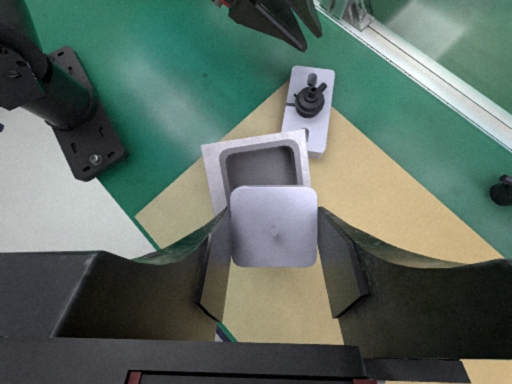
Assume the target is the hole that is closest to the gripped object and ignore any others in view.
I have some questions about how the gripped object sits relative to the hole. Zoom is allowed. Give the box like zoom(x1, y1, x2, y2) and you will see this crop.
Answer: zoom(150, 90, 360, 300)
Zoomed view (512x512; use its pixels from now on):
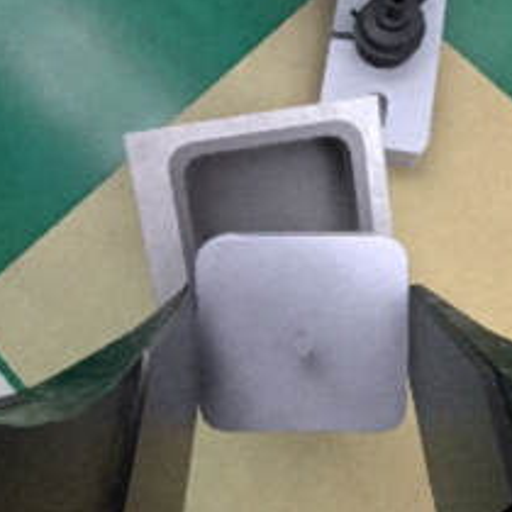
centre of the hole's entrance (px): (275, 223)
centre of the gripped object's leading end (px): (298, 318)
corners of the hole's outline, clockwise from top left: (179, 157), (348, 131), (366, 287), (206, 310)
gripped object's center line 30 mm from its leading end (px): (303, 345)
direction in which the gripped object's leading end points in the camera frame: [0.04, -0.08, 1.00]
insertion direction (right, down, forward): [0.00, -0.18, 0.98]
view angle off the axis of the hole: 8°
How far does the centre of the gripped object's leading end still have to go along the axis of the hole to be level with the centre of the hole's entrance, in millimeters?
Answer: Can't tell exactly from nearly end-on: probably 19 to 38 mm. A look from the side would settle it.
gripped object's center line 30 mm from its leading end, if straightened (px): (307, 357)
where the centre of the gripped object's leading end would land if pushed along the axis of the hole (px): (293, 295)
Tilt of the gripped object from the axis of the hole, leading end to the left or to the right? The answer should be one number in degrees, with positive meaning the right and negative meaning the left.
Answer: 2
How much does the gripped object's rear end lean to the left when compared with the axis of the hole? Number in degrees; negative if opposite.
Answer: 2
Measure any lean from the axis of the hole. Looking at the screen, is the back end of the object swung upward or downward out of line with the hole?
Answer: upward
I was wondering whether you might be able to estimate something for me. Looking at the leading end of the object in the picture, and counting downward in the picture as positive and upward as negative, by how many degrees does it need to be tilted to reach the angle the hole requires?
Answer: -6°
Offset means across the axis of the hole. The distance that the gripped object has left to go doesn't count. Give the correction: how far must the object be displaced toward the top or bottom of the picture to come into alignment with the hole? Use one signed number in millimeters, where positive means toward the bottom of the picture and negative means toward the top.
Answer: -25.2 mm
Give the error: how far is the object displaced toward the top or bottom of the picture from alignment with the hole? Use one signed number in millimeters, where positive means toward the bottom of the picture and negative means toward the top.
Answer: +25.2 mm
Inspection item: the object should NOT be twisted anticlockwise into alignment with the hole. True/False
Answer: False
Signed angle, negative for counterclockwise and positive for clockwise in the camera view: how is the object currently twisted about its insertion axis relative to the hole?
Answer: 8°
